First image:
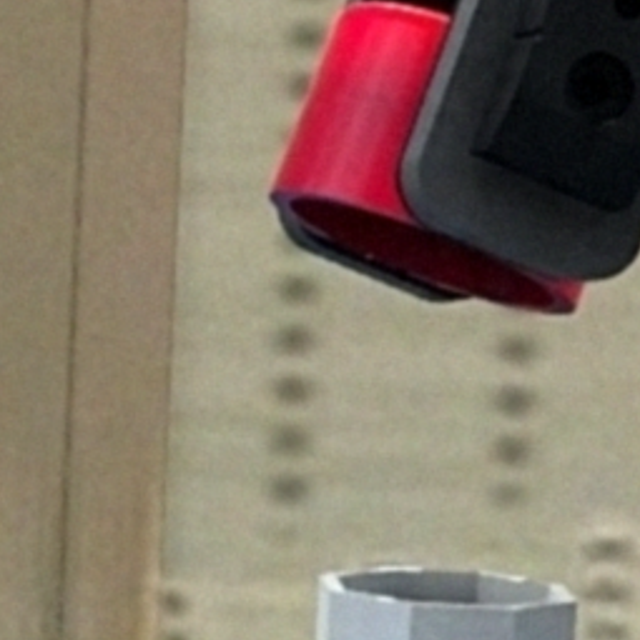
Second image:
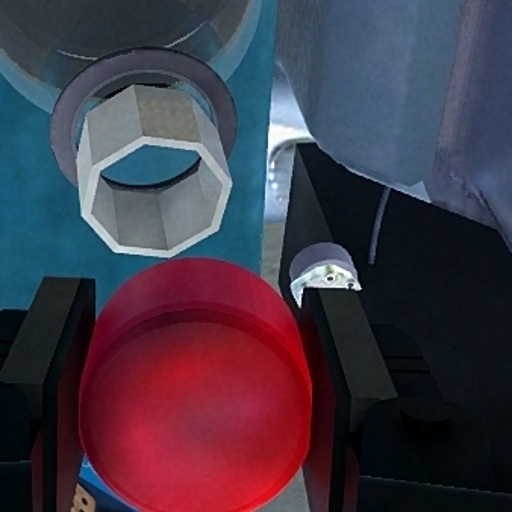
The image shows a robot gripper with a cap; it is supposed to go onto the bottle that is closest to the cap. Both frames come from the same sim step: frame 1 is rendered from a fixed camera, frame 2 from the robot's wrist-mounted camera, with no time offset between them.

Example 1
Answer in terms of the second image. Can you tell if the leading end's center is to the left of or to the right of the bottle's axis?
Right
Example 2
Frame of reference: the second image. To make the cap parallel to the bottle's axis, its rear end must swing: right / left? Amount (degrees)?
Right, 4°
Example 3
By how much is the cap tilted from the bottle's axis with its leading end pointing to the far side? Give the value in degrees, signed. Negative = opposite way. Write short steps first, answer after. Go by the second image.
If it were straight, the cap would be seen about 45° from end-on
It's seen about 23° from end-on
Its rear end leans 45 - 23 = 22° to the near side, so its leading end points to the far side
Answer: 22
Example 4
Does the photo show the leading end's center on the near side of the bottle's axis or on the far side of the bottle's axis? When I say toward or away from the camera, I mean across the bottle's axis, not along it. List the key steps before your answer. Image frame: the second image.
The second image: leading end at [195, 359], bottle at [157, 199]
The first image: leading end at [422, 253], bottle at [447, 587]
Let g be the gap along the axis, d the offset away from the second image's camera, and s the offset to the right in the second image
s ≈ 1.2 mm
In the second image it looks 22.9 mm out along the axis: 0.59 g + 0.8 d = 22.9
In the first image it looks 30.3 mm out along the axis: 0.99 g - 0.07 d - 0.13 s = 30.3
Solving: g = 31.2 mm, d = 5.6 mm
Answer: Far side
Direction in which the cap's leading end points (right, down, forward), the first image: [-0.35, 0.93, -0.12]
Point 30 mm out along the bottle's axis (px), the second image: [180, 326]
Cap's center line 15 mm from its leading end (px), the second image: [195, 406]
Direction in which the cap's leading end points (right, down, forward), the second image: [0.01, -0.22, 0.98]
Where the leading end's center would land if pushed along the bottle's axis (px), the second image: [169, 224]
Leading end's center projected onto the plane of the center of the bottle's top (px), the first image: [401, 590]
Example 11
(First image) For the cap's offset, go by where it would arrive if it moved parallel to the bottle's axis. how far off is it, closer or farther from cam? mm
closer, 3.7 mm
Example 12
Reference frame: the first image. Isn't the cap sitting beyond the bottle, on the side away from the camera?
No
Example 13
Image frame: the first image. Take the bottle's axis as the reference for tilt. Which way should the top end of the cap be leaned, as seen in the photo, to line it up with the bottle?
Left
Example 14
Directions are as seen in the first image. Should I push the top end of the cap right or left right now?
Left
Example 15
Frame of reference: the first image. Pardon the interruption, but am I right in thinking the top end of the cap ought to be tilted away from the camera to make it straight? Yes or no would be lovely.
No
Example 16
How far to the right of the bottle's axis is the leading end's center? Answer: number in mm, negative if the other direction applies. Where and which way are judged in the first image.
-4.2
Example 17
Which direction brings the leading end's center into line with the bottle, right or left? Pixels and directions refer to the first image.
Right
